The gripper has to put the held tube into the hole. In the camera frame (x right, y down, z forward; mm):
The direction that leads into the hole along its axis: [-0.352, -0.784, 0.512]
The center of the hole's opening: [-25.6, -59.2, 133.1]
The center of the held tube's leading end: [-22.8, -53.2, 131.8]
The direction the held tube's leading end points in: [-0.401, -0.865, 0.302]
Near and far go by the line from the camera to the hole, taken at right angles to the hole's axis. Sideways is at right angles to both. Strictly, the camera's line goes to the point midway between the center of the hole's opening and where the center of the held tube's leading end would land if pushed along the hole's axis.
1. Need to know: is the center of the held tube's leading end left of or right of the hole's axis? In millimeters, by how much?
0.1 mm right
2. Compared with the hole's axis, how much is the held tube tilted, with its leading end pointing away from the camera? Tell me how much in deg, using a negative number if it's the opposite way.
-13
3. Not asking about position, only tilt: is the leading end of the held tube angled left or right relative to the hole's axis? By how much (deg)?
0°
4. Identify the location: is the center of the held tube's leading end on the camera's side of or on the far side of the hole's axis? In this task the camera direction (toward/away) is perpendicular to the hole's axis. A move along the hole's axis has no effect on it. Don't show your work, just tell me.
far side
